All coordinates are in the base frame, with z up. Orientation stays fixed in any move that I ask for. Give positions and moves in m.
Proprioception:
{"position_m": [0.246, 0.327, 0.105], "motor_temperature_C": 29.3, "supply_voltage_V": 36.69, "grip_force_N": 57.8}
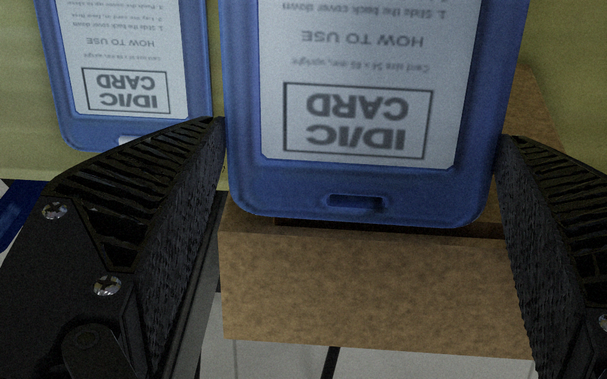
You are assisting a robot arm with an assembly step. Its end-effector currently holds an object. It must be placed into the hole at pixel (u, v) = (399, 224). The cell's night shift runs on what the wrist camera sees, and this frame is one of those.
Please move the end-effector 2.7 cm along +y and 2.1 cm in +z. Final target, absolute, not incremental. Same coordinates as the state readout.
[0.246, 0.354, 0.126]

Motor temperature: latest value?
29.3 C
